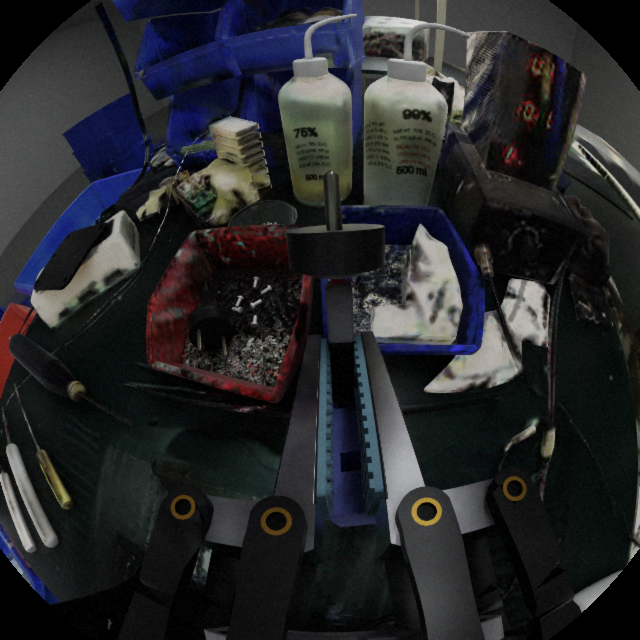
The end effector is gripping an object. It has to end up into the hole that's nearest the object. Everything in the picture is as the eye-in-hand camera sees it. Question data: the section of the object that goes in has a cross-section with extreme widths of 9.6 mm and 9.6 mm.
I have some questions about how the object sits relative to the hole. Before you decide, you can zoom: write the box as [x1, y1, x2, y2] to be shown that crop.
[270, 310, 420, 460]
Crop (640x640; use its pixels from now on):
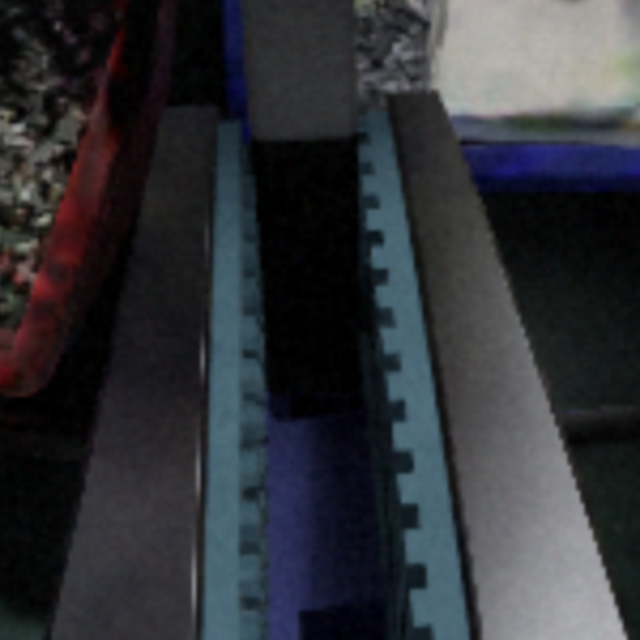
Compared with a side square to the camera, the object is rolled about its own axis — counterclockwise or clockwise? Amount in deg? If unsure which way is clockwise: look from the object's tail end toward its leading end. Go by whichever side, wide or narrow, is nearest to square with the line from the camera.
clockwise, 1°
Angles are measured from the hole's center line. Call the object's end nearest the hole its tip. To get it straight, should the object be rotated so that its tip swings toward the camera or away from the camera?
Away from the camera
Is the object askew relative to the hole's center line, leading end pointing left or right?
left
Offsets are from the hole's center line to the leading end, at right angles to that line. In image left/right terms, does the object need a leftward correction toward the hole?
No
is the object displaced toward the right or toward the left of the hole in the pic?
toward the left
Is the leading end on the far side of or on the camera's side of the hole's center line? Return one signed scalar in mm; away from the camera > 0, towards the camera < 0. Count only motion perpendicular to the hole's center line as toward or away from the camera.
-2.1
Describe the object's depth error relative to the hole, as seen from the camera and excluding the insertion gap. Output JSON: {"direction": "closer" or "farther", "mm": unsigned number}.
{"direction": "closer", "mm": 2.1}
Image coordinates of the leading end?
(314,368)
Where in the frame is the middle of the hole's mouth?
(321,369)
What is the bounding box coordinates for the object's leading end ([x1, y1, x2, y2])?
[264, 337, 364, 401]
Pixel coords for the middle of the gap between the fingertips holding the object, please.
(307,224)
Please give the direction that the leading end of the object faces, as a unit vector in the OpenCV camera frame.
[0.08, 0.91, 0.40]
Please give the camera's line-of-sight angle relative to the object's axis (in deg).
50°
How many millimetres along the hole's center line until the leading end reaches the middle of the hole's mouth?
3.5 mm
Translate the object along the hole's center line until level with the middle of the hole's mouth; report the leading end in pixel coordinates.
(320,387)
